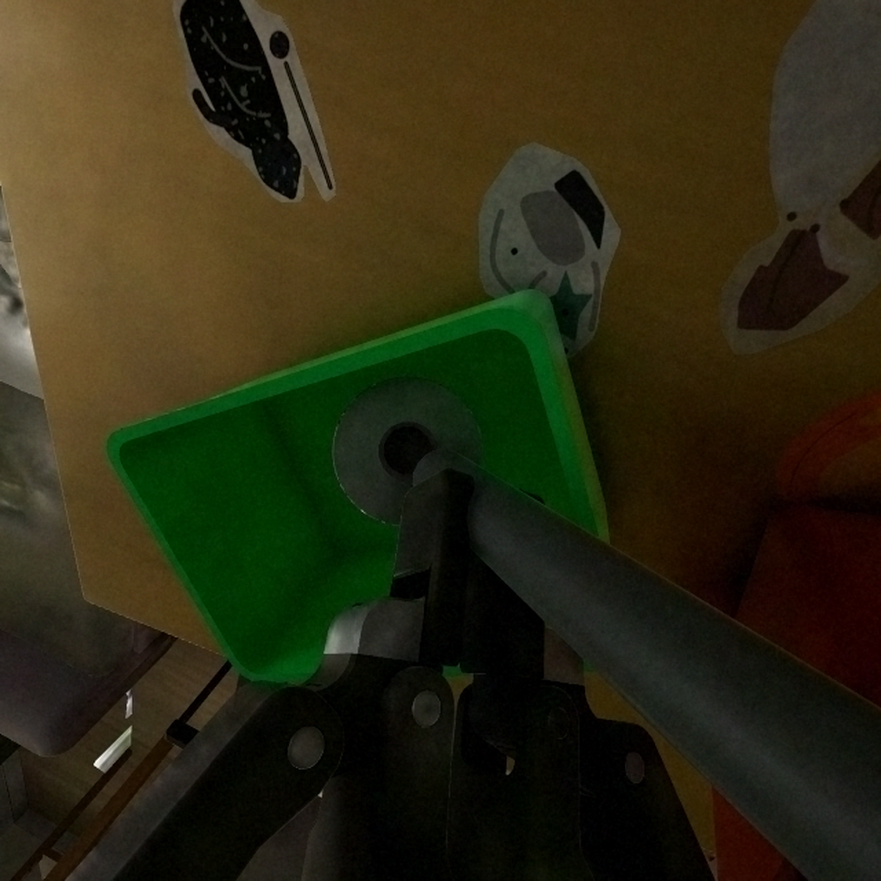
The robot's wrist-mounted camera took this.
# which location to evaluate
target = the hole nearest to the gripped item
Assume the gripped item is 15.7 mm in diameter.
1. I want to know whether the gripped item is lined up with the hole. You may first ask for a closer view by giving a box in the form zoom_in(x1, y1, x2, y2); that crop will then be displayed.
zoom_in(280, 360, 550, 630)
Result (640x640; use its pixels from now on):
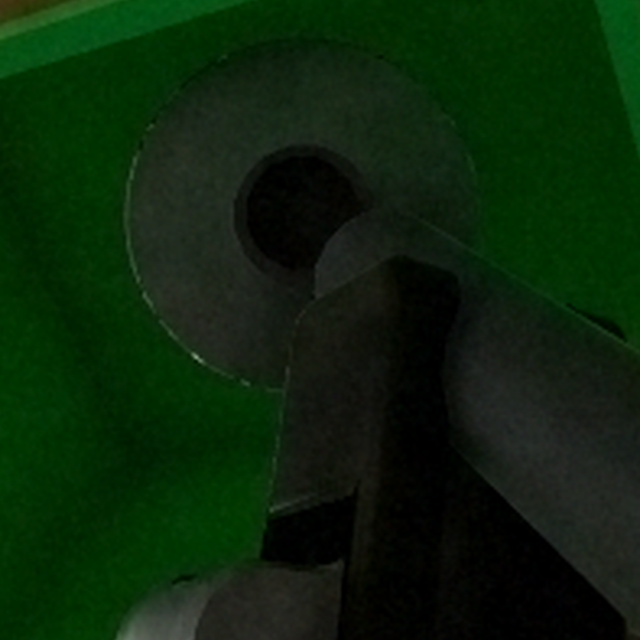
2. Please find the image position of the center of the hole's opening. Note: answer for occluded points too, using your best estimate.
[304, 215]
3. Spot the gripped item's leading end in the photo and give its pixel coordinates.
[376, 273]
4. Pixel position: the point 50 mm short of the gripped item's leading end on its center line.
[622, 465]
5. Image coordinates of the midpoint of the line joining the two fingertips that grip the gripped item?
[456, 315]
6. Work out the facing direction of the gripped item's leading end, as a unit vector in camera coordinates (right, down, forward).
[-0.37, -0.22, 0.90]
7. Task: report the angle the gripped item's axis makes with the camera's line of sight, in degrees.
28 deg
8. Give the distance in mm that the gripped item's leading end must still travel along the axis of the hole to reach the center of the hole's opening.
Unclear from nearly end-on: about 0 to 10 mm. A side view would settle it.
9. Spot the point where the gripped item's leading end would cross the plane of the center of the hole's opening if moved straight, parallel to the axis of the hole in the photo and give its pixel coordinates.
[372, 270]
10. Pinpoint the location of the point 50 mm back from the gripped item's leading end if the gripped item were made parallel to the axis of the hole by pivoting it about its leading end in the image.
[425, 316]
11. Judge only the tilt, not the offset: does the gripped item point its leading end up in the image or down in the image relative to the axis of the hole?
Up
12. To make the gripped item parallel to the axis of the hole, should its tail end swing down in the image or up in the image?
Up
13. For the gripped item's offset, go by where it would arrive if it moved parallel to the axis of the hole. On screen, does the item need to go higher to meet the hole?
Yes
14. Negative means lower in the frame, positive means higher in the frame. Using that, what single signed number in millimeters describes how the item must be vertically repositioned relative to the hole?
+7 mm
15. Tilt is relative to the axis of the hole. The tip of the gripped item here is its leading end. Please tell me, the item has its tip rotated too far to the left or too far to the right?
Too far to the left.
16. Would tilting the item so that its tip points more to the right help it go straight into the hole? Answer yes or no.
yes
